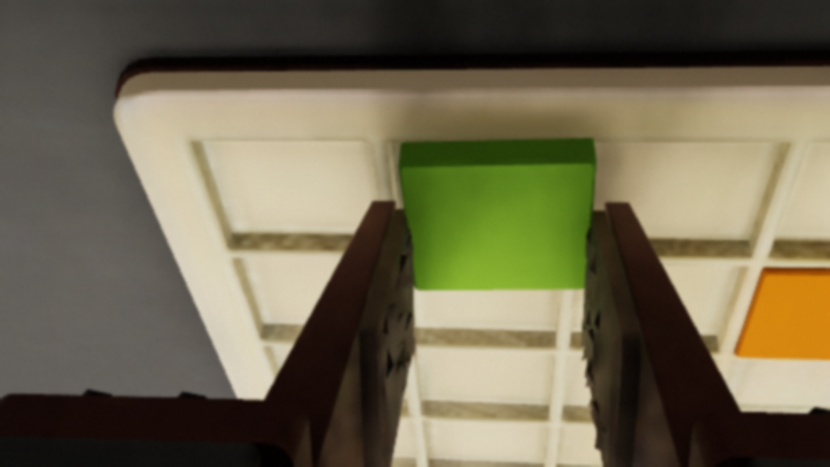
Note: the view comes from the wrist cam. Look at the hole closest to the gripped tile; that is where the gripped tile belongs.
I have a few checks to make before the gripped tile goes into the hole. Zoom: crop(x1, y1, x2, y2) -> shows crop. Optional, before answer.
crop(320, 0, 720, 400)
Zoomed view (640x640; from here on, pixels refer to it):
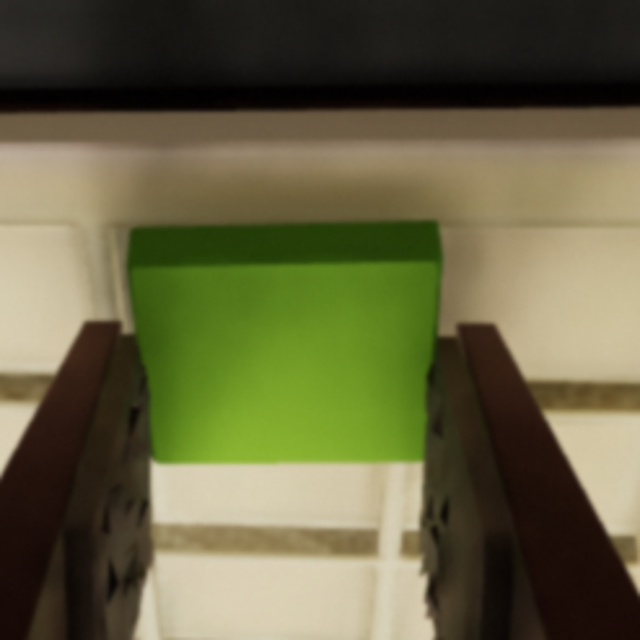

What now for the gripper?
Tilt the gripped tile's tail end 6° away from the viewer, pivoting on its leading end. Shift the gripped tile 3 mm to the left and 5 mm away from the viewer. Then push it straight in.
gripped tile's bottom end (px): (286, 333)
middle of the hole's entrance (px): (257, 321)
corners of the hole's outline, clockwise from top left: (104, 221), (410, 226), (393, 410), (128, 402)
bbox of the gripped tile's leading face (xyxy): [128, 220, 440, 431]
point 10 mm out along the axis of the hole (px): (253, 406)
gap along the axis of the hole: 5 mm
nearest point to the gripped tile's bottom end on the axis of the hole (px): (255, 364)
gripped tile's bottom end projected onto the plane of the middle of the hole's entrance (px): (288, 290)
